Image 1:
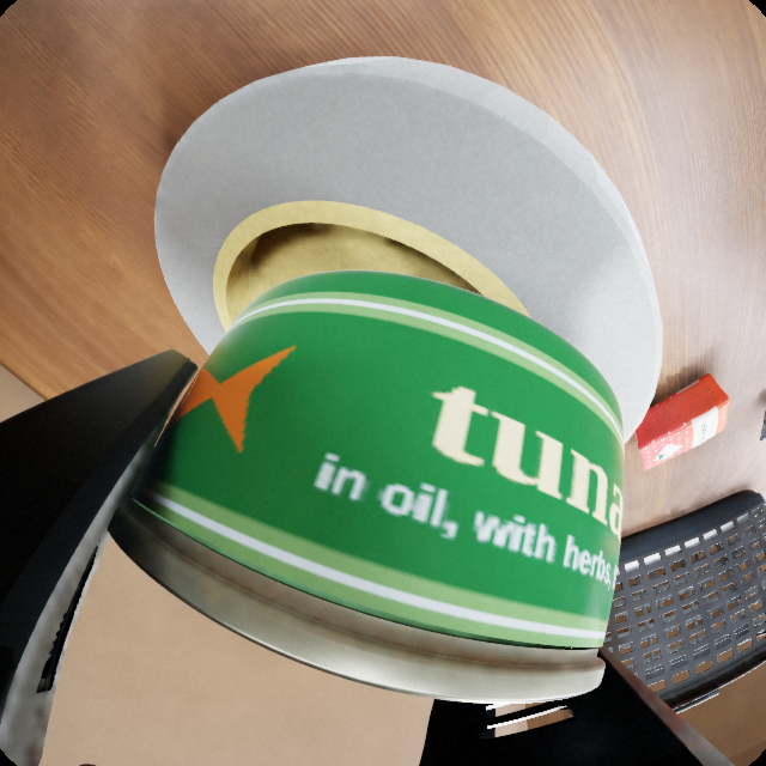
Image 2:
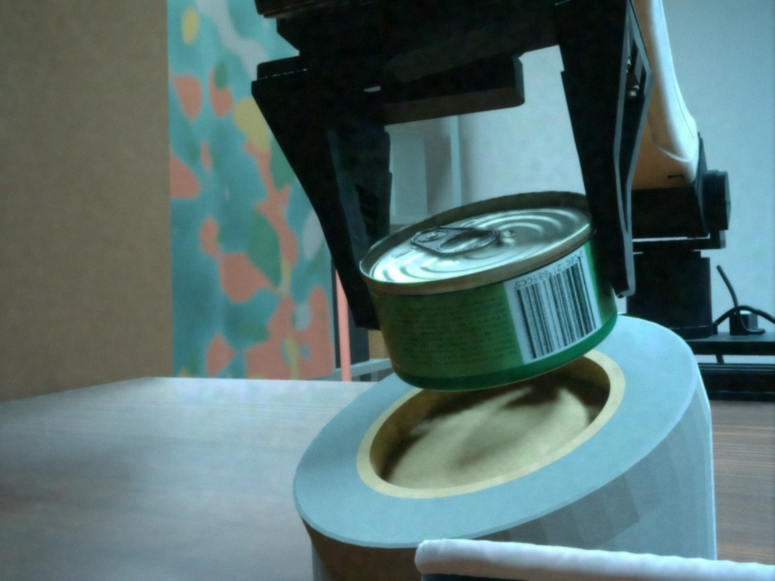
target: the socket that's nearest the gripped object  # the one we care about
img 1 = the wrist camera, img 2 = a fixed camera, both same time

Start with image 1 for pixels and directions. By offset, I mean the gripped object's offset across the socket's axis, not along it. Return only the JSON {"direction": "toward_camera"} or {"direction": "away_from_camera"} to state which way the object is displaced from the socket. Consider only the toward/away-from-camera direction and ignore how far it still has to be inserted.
{"direction": "toward_camera"}
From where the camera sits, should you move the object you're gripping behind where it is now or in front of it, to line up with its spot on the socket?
Behind
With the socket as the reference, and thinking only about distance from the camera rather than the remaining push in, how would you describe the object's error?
Closer to the camera than the target
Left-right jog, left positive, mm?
14.7 mm
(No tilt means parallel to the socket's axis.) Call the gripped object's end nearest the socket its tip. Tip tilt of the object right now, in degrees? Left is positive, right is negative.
+5°
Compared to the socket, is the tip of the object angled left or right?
Left.
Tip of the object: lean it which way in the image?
Right
